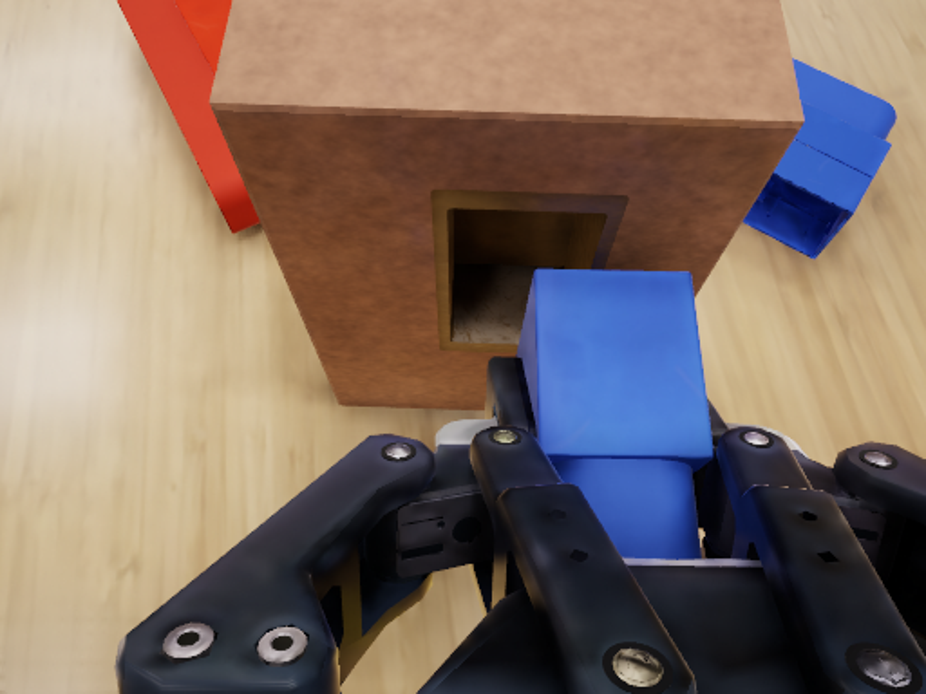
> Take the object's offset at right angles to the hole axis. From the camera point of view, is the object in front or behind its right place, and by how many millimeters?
Behind, 3.7 mm
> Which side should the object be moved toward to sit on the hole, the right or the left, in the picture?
left
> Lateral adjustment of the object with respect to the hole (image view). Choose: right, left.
Left
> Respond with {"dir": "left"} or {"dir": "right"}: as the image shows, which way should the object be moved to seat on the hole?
{"dir": "left"}
